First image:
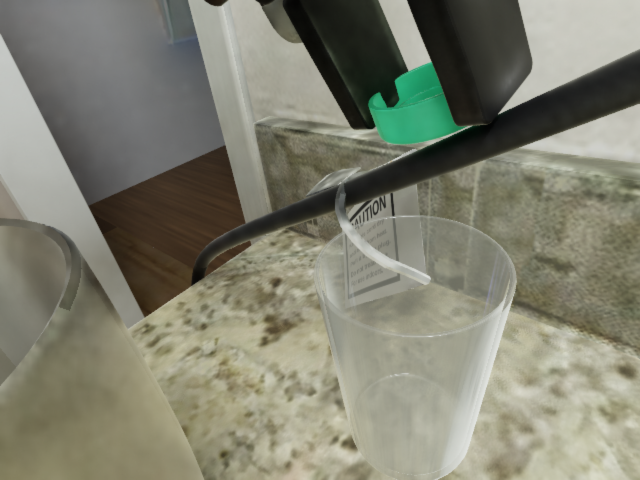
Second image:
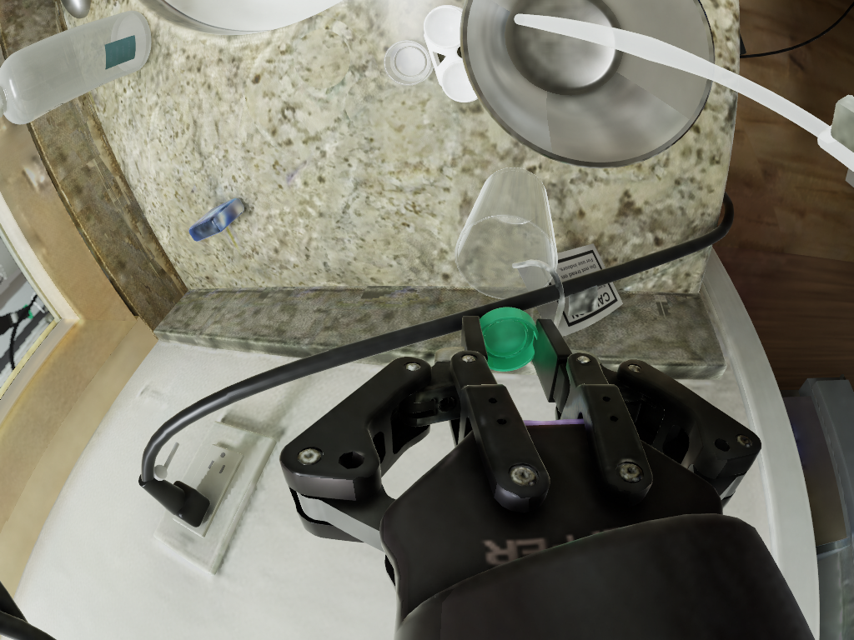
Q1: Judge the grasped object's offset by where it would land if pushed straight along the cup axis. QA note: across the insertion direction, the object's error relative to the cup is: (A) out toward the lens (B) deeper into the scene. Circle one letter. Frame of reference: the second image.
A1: B
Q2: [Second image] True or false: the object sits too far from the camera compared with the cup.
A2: True
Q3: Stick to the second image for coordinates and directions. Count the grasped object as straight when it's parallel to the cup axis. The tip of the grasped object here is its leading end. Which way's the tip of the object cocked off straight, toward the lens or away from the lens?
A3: Away
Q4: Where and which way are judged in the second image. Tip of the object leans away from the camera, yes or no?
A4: Yes
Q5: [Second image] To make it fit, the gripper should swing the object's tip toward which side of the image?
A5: Right
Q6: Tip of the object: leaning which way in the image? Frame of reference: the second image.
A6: Left
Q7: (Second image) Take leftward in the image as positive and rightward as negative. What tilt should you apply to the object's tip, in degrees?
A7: -11.6°
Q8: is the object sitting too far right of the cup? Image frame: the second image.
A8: yes
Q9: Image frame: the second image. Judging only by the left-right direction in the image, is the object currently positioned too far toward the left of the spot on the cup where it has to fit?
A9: No
